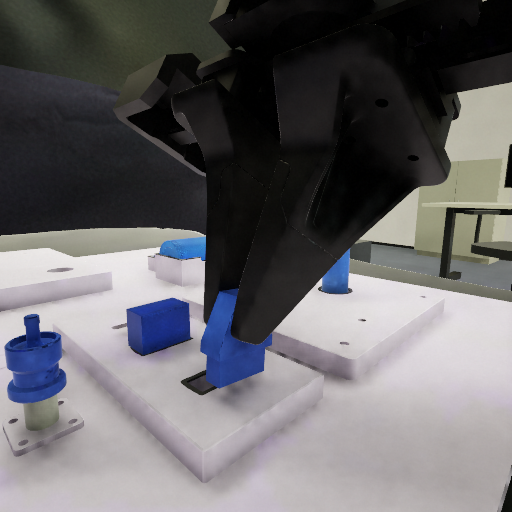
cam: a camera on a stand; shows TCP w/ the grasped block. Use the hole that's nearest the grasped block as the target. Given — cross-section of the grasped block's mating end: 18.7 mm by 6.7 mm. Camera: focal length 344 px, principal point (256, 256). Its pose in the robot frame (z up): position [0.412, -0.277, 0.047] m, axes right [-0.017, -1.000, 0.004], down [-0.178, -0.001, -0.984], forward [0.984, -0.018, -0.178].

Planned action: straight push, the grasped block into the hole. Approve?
Not yet. Tilt the grasped block's back end 3° left and 4° toward the camera, pivoting on its bottom. Shift the grasped block 5.2 mm left and 7.7 mm away from the camera. Then guide it straight in.
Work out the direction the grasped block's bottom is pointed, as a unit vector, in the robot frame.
[-0.07, 0.05, -1.00]
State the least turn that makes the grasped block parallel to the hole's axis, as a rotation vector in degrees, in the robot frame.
[-3, -4, 0]
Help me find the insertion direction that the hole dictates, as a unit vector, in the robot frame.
[0.00, 0.00, -1.00]
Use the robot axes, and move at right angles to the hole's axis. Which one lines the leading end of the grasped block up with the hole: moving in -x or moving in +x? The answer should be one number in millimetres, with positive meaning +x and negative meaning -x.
7.3
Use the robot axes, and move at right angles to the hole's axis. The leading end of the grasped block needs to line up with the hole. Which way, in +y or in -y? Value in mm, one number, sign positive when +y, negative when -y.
5.8
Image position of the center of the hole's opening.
(219, 374)
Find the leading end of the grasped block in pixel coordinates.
(235, 375)
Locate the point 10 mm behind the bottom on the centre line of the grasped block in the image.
(237, 344)
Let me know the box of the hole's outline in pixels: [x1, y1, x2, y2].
[185, 359, 250, 392]
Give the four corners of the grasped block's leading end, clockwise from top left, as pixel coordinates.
(205, 380), (250, 363), (264, 370), (219, 388)
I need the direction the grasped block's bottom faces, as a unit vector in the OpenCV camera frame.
[-0.05, 0.99, 0.11]
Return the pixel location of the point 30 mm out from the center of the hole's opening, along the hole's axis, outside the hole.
(218, 287)
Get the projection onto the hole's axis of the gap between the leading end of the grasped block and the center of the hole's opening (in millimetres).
3.8 mm
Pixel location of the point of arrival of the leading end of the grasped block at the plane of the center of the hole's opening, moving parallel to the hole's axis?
(236, 386)
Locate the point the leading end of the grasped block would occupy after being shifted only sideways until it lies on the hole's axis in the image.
(219, 363)
